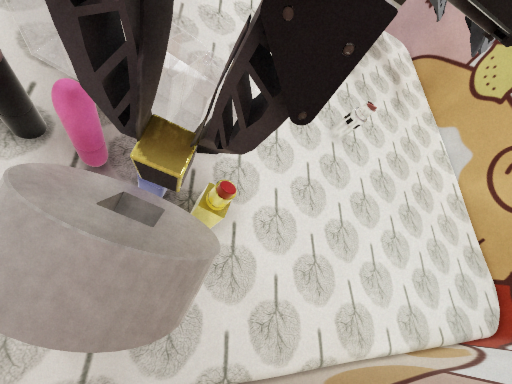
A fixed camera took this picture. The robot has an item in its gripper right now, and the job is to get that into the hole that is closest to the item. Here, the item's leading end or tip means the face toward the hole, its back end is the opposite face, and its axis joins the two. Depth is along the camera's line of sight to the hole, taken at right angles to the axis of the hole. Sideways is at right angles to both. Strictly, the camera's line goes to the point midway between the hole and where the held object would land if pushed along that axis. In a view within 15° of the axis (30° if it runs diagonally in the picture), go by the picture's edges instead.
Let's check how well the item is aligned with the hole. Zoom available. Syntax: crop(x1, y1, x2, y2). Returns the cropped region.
crop(70, 100, 240, 270)
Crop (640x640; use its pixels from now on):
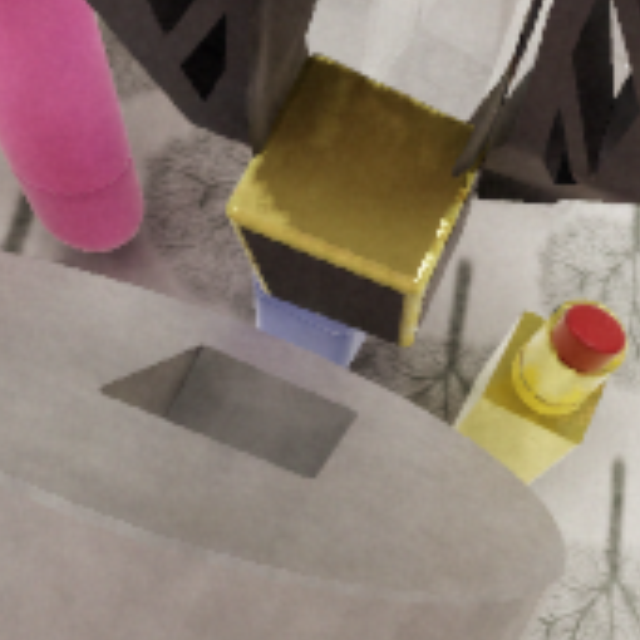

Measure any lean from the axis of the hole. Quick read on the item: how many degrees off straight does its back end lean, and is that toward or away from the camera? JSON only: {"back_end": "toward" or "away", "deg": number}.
{"back_end": "away", "deg": 19.5}

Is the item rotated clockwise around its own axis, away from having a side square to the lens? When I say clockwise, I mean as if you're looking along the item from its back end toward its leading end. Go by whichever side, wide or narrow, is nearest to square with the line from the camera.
Yes

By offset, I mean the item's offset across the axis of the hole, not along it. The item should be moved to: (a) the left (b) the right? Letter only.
a

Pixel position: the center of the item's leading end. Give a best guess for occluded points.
(330, 294)

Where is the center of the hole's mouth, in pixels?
(251, 403)

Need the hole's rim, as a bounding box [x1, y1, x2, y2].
[93, 343, 359, 481]

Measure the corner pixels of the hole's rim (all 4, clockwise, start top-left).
(93, 389), (202, 343), (359, 412), (313, 481)

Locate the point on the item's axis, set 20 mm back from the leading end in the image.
(396, 157)

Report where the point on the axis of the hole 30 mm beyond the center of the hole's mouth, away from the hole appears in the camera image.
(364, 186)

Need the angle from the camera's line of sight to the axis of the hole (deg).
74.2°

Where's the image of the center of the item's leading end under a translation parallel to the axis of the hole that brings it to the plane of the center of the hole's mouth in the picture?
(268, 411)

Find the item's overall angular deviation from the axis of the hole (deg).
19.5°
